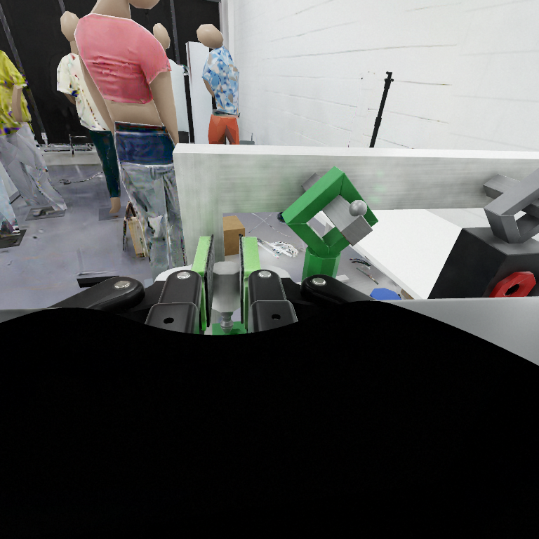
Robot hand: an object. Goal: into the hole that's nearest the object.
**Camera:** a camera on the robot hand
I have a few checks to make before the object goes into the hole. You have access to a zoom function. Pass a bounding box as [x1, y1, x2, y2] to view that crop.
[200, 270, 300, 370]
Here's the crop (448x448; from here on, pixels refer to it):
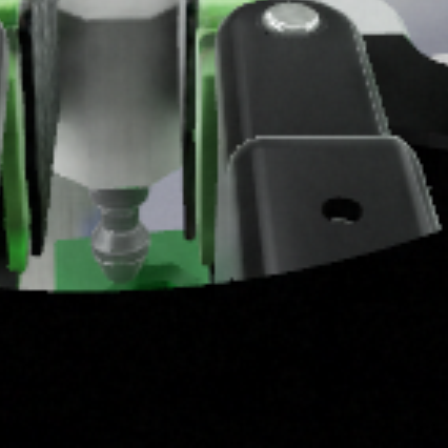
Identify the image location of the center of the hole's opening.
[156, 301]
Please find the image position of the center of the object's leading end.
[121, 275]
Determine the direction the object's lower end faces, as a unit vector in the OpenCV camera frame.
[-0.05, 0.92, 0.40]
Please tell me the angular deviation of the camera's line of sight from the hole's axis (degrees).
42 degrees
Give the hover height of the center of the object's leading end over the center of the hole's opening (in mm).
2.8 mm
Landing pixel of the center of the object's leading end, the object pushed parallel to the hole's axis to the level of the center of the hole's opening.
[121, 291]
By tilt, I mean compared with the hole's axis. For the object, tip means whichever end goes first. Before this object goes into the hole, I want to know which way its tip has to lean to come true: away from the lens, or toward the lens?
Away from the lens
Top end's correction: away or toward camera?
toward
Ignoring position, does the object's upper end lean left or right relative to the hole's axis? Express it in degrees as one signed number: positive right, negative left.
1
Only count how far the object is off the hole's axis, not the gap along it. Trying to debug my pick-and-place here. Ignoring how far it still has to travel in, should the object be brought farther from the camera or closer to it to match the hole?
Closer
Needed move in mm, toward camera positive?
1.9 mm
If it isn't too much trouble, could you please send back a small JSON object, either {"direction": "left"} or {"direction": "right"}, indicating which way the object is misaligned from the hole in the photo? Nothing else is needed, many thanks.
{"direction": "left"}
